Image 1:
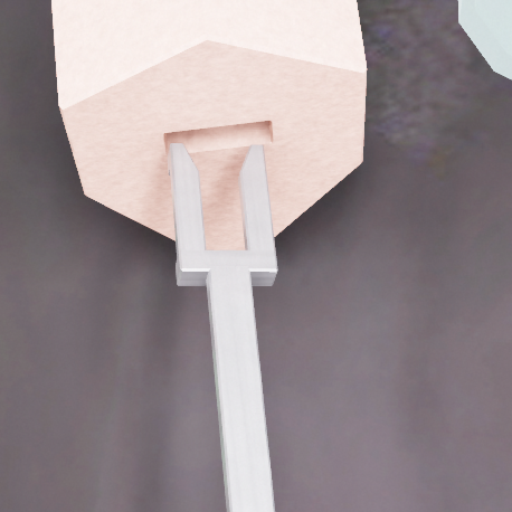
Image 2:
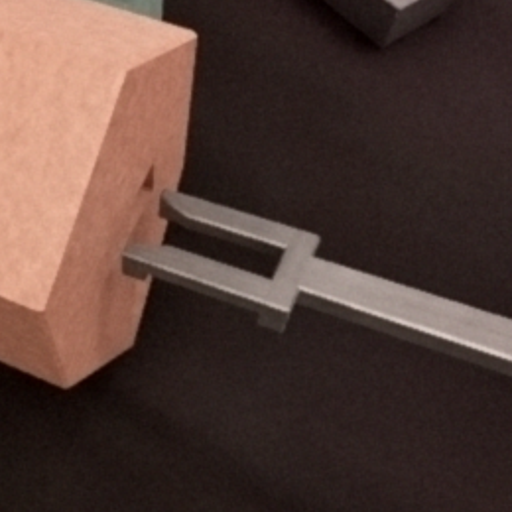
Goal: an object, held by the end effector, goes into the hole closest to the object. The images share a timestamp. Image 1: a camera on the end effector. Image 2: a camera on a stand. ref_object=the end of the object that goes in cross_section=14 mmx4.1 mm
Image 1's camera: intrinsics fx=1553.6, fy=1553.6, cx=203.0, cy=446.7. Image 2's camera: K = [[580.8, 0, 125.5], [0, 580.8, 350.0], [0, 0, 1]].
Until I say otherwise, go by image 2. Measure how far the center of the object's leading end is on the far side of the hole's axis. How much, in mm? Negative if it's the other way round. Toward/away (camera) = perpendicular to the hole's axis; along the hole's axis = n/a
-0.6

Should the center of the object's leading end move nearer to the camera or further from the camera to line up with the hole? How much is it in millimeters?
0.6 mm further

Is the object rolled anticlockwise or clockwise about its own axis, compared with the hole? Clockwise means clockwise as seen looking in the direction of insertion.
clockwise

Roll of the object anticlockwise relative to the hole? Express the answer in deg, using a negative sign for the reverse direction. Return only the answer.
-12.2

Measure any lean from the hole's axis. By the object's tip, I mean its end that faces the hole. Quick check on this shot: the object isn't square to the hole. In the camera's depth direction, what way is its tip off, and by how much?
Away from the camera, 4.2°

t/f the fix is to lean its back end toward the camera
false
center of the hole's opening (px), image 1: (218, 138)
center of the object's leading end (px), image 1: (215, 150)
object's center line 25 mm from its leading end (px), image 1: (229, 296)
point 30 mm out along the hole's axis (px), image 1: (238, 320)
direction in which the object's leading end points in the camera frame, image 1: [-0.08, -0.90, 0.42]
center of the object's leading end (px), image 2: (143, 229)
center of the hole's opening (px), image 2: (129, 221)
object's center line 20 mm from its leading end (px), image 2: (287, 277)
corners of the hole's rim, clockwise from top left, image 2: (154, 161), (153, 191), (105, 280), (103, 256)
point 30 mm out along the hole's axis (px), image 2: (344, 300)
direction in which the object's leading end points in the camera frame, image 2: [-0.90, -0.35, 0.25]
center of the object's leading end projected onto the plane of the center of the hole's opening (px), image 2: (127, 223)
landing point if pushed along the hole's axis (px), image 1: (213, 137)
